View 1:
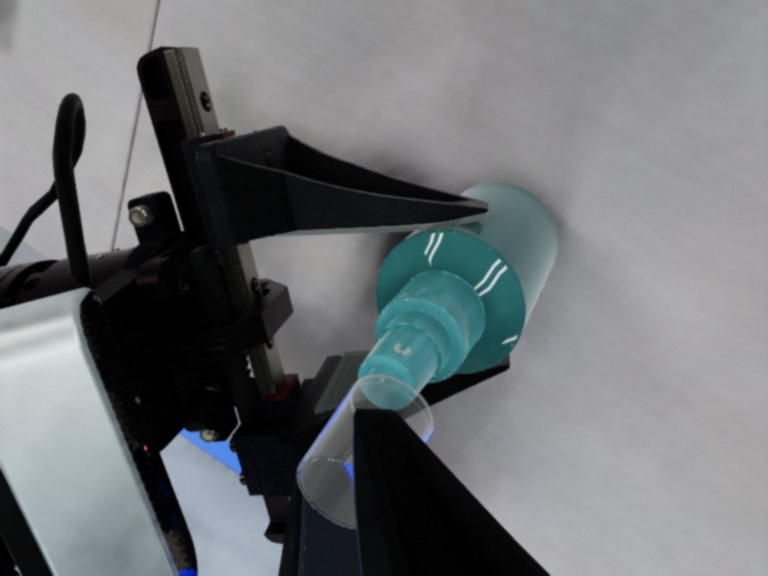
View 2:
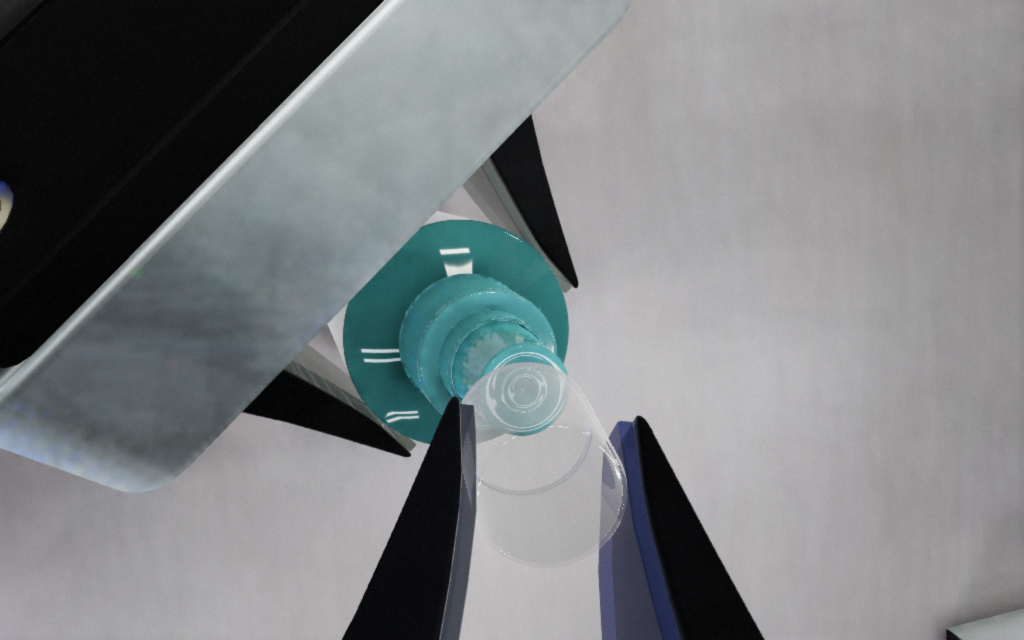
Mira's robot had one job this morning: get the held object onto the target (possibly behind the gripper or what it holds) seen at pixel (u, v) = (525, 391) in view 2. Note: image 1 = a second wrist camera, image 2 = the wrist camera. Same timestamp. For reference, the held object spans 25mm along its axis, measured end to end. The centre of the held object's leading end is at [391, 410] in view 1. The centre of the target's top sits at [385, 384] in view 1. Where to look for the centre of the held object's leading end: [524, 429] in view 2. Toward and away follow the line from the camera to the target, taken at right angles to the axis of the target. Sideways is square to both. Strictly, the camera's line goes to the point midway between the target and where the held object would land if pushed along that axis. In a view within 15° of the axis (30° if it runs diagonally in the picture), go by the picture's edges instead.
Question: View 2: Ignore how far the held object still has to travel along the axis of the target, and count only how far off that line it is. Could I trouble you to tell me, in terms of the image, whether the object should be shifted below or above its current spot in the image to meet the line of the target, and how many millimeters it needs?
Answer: Above, 4.6 mm
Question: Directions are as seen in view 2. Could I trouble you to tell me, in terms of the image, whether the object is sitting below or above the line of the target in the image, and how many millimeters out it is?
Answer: Below, 4.6 mm
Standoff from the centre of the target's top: 4.4 mm
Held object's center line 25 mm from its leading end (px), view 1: [338, 495]
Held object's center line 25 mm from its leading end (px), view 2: [550, 498]
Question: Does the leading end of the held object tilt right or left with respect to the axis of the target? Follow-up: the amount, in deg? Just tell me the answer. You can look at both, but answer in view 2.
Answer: Right, 8°
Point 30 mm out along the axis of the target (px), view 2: [591, 451]
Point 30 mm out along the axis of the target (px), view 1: [324, 465]
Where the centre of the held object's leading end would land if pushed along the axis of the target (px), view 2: [516, 421]
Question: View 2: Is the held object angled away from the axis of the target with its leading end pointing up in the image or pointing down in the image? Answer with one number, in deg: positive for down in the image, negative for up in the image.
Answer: -3
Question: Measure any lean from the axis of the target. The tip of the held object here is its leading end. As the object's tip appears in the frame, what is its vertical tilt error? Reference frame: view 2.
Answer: Tip tilted up
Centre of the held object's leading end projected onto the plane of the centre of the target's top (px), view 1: [398, 400]
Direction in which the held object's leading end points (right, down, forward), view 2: [-0.11, -0.22, 0.97]
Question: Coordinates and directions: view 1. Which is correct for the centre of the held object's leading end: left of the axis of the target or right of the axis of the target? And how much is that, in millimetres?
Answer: Right, 4.6 mm
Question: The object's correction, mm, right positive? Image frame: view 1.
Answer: -4.6 mm
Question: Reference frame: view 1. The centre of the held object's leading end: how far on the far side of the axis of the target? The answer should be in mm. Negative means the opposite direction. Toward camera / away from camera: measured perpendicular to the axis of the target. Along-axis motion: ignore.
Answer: 1.6
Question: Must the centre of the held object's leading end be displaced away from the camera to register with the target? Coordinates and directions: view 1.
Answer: No
